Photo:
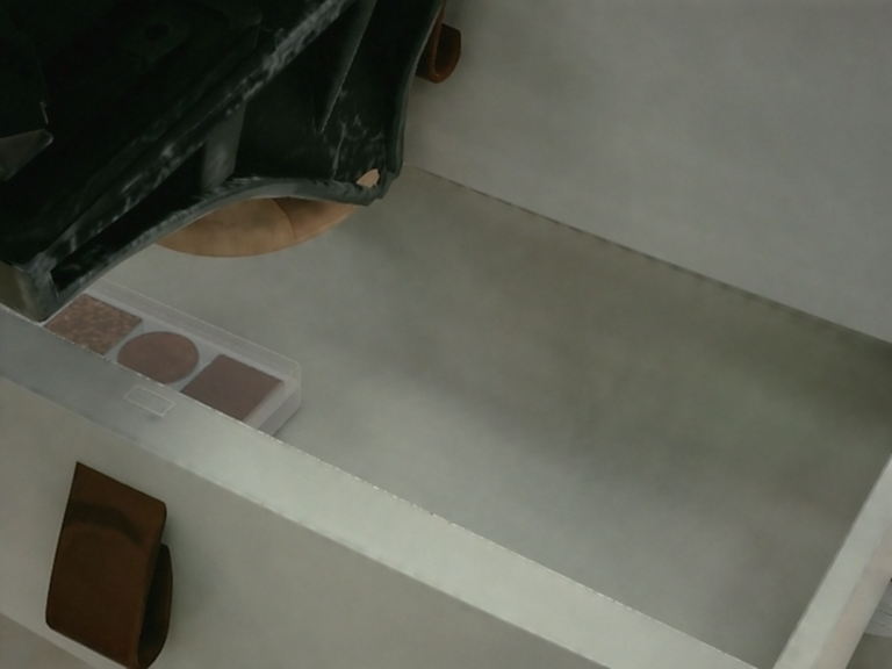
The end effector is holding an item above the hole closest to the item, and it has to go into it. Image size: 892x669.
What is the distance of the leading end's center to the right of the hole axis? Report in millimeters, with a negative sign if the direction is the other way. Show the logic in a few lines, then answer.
Leading end at (243, 159), hole at (303, 266)
Gap along the axis ≈ 11.8 mm
Pushed straight in, it lands at (244, 207)
Its miss has a component of 57.3 px left
Scale that way ≈ 5.0 px/mm
Offset = 57.3 / 5.0 = 11.5 mm
So: -11.5

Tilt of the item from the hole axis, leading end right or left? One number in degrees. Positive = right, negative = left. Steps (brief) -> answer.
Leading end at (243, 159)
10 mm back along its center line: (236, 121)
If it were straight, that would be at (241, 117)
The difference has a component of 4.9 px left
At about 5.14 px/mm, that's 4.9 / 5.14 = 1.0 mm
Its top leans asin(1.0 / 10) = 6° that way, so its leading end points right
So: +6

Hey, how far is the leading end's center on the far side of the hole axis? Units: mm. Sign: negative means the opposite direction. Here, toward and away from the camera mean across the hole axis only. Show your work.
Leading end at (243, 159), hole at (303, 266)
Gap along the axis ≈ 11.8 mm
Pushed straight in, it lands at (244, 207)
Its miss has a component of 59.8 px to the far side
Scale that way ≈ 3.02 px/mm
Offset = 59.8 / 3.02 = 19.8 mm
So: +19.8

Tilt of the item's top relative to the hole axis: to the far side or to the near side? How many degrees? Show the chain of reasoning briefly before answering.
Leading end at (243, 159)
10 mm back along its center line: (236, 121)
If it were straight, that would be at (241, 117)
The difference has a component of 3.8 px to the near side
At about 2.82 px/mm, that's 3.8 / 2.82 = 1.3 mm
Its top leans asin(1.3 / 10) = 7° that way, so its leading end points to the far side
So: 7 degrees to the near side

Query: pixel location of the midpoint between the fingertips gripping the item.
(242, 160)

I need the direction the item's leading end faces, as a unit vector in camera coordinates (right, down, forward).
[0.03, 0.66, 0.75]
